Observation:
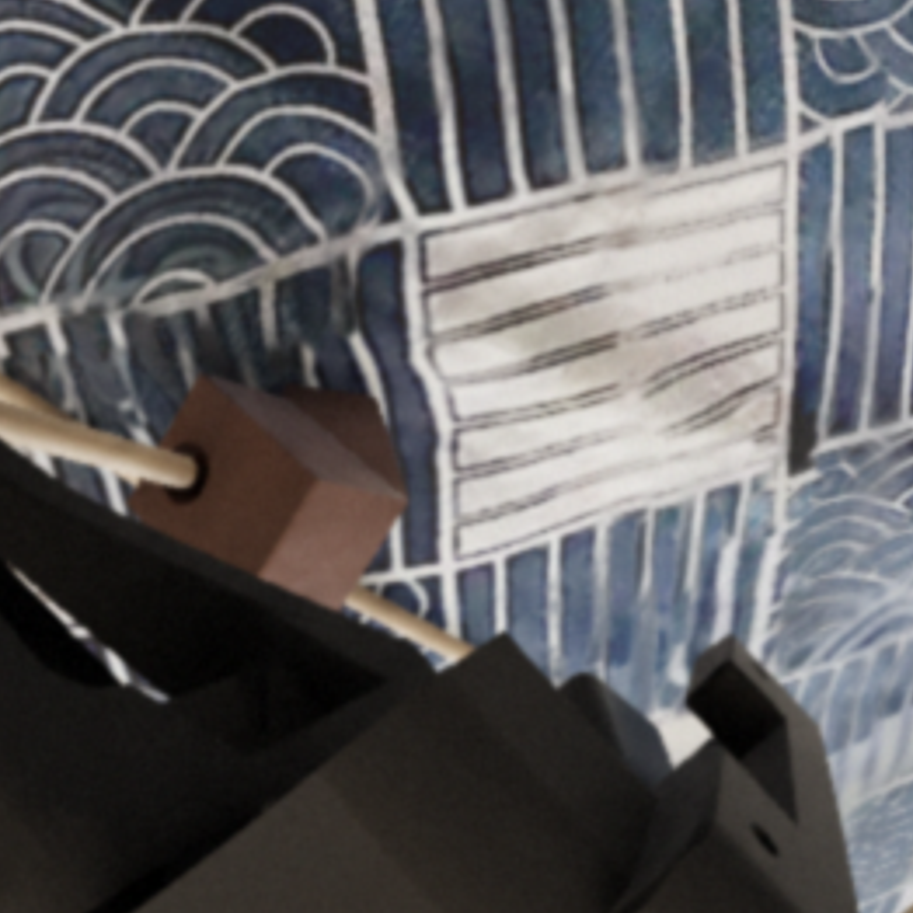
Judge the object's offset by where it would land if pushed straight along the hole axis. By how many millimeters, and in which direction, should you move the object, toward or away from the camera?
3 mm away from the camera
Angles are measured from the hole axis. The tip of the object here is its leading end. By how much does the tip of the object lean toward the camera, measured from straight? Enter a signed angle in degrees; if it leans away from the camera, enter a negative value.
-7°
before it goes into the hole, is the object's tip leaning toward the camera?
no
